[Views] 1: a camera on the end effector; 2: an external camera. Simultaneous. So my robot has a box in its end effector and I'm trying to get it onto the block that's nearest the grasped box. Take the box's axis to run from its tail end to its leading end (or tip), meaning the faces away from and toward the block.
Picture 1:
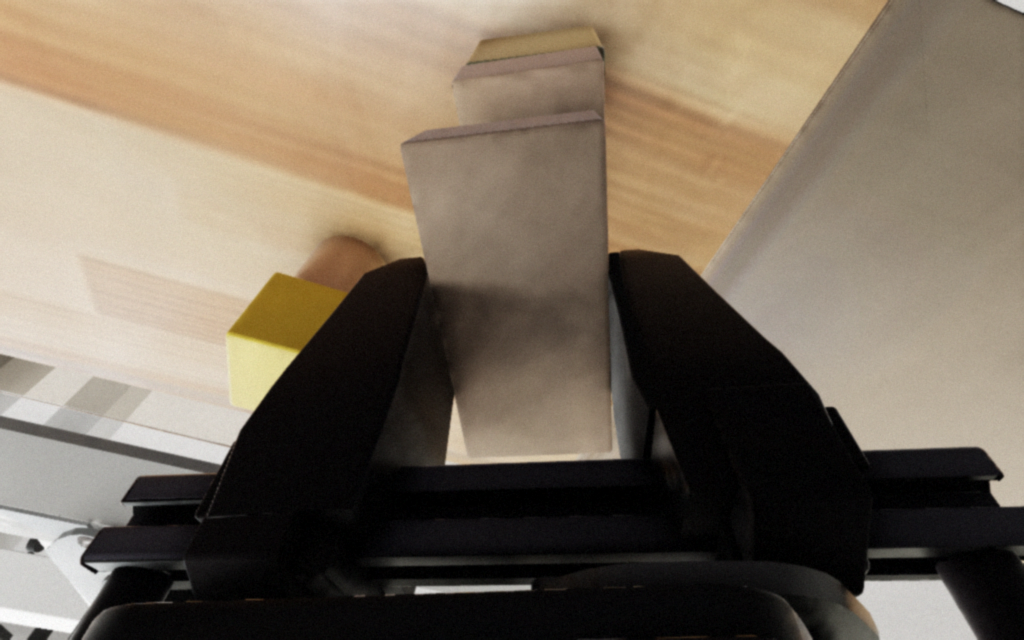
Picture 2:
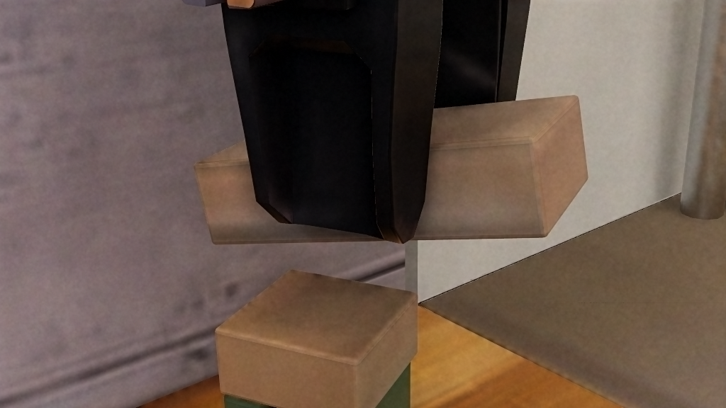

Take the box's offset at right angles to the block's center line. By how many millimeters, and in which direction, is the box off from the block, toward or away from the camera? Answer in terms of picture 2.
10.6 mm toward the camera
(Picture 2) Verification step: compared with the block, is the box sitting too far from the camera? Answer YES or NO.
NO
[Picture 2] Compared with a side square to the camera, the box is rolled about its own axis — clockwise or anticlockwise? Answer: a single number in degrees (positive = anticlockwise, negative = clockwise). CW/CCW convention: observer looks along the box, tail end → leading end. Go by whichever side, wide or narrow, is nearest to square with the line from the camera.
-27
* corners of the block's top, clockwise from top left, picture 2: (211, 329), (290, 266), (421, 291), (357, 363)
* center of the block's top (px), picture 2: (320, 309)
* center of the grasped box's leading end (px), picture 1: (526, 285)
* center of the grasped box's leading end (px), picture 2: (398, 213)
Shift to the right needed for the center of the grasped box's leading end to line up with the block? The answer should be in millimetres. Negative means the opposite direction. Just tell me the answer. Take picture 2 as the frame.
-14.5
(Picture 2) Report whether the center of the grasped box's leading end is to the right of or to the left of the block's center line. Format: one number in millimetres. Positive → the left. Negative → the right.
-14.5
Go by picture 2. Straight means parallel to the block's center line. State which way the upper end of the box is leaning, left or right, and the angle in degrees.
Left, 9 degrees
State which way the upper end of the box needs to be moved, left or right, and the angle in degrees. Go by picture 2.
Right, 9 degrees
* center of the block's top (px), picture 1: (534, 149)
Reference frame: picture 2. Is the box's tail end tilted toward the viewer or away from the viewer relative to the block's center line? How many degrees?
away, 5 degrees
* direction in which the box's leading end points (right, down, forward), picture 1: [0.07, -0.48, 0.88]
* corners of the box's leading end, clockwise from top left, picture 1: (422, 130), (595, 109), (604, 404), (476, 411)
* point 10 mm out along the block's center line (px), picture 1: (533, 167)
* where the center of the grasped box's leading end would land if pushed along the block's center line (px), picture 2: (398, 334)
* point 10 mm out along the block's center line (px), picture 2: (318, 262)
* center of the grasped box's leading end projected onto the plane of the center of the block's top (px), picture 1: (528, 227)
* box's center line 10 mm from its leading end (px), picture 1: (523, 309)
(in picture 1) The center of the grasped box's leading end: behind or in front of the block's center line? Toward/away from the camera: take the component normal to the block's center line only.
behind
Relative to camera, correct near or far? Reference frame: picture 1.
Near
